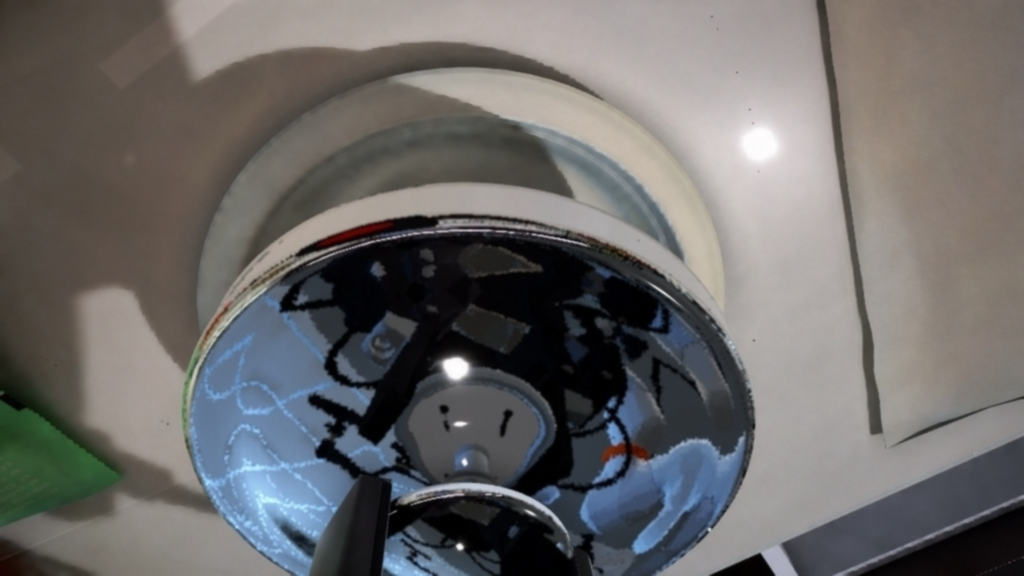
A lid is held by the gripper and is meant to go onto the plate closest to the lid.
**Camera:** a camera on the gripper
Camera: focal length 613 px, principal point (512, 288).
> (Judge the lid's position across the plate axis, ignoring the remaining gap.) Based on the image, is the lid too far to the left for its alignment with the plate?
No
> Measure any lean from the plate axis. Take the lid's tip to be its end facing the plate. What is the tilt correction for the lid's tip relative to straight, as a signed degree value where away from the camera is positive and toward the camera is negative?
+4.5°
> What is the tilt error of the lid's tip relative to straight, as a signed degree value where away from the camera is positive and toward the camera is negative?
-4.5°
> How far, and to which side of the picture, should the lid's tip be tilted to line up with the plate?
3.7° to the left
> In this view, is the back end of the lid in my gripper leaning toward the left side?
Yes
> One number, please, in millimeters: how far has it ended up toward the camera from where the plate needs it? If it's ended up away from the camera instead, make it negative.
-2.4 mm
